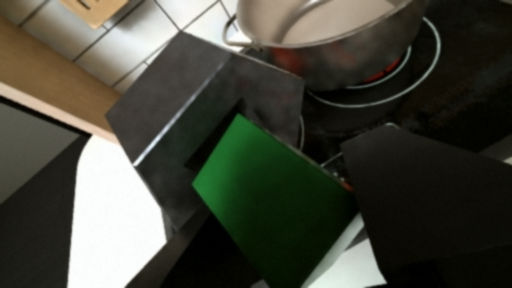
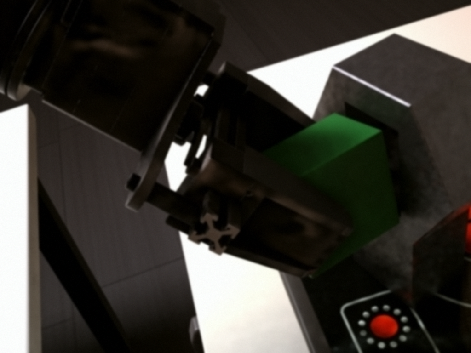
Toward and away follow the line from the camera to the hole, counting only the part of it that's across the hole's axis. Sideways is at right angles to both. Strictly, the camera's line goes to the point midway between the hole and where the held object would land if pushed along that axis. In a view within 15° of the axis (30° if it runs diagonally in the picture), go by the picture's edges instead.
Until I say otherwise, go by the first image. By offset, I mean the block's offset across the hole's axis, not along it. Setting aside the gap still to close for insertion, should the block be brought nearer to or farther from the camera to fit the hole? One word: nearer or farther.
nearer
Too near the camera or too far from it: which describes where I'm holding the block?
Too far from it.
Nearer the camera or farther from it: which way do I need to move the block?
Nearer the camera.
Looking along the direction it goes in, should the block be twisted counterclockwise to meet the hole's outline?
No.
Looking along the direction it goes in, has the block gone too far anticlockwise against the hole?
Yes
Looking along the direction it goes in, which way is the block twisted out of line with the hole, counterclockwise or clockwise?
It's twisted 10.9° counterclockwise out of line.
